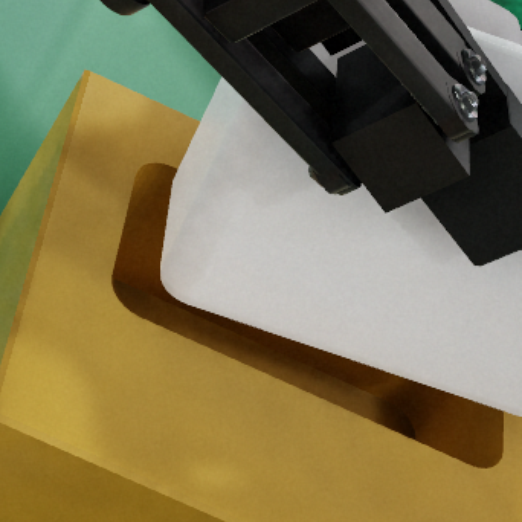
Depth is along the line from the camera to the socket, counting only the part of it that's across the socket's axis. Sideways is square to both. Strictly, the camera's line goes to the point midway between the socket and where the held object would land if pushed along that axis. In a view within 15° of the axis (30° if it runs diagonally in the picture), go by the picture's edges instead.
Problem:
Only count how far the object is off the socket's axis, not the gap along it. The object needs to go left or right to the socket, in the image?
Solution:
Left
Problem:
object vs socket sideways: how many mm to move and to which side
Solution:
3 mm, left
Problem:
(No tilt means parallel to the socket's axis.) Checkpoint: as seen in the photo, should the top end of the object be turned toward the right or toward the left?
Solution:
right
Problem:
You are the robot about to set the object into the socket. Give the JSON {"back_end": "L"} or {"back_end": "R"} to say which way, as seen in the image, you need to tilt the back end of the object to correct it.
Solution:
{"back_end": "R"}
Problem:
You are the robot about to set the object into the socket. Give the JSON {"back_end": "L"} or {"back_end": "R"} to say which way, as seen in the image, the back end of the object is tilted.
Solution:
{"back_end": "L"}
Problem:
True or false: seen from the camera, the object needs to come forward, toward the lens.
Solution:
True
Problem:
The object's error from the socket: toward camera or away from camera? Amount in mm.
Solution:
Away from camera, 2 mm.
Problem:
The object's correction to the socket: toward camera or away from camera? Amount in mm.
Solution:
Toward camera, 2 mm.
